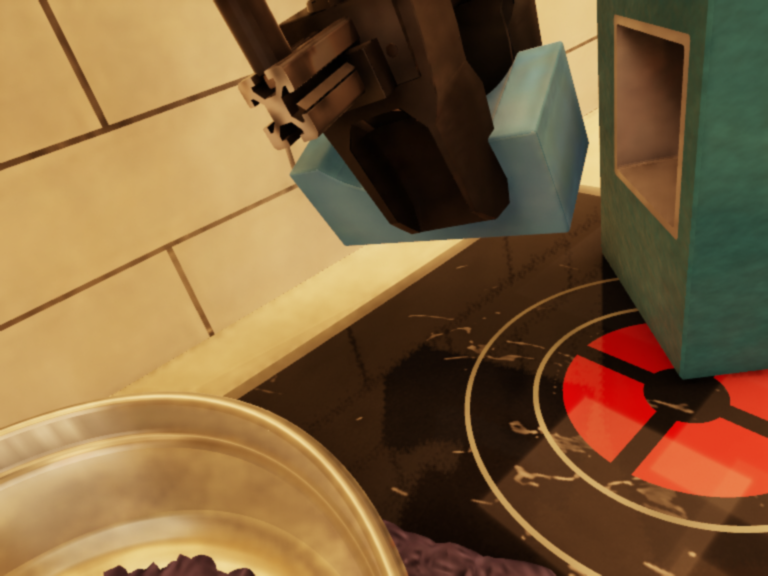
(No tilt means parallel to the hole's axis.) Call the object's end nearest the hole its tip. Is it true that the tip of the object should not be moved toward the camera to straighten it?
Yes
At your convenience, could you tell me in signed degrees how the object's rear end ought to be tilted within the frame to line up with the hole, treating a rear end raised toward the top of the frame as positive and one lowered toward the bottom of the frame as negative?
-2.3°
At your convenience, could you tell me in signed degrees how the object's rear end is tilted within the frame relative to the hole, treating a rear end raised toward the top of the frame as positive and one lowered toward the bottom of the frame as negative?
+2.3°
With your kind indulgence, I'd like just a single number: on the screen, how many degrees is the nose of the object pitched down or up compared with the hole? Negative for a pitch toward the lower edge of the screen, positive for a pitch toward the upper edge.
-2.3°
